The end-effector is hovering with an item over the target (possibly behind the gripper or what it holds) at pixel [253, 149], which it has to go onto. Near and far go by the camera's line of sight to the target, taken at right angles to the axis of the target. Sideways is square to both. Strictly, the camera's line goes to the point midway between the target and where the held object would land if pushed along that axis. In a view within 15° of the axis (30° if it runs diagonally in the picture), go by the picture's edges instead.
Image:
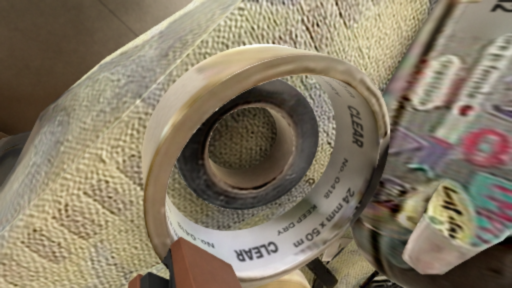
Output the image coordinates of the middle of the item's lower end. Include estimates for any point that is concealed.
[257, 157]

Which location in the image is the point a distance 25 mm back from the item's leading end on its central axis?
[283, 190]

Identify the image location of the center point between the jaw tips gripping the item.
[185, 275]

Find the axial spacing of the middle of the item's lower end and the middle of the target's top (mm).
7 mm

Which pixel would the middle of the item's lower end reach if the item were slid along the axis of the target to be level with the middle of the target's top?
[252, 151]

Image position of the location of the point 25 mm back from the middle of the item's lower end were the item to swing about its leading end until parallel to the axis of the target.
[280, 187]

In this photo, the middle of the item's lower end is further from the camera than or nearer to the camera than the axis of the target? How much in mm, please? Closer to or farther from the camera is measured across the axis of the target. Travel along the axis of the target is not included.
0 mm

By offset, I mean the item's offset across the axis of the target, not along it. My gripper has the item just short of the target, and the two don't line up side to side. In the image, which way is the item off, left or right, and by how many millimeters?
Left, 1 mm

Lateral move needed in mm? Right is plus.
1 mm

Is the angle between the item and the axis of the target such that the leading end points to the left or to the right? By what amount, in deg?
Left, 0.2 deg

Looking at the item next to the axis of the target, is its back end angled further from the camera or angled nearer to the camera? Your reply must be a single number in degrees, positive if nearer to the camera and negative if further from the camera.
-3.7

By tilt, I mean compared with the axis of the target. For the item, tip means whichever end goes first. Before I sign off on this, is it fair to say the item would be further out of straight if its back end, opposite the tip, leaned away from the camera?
Yes

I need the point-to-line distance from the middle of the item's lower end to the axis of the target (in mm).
1 mm
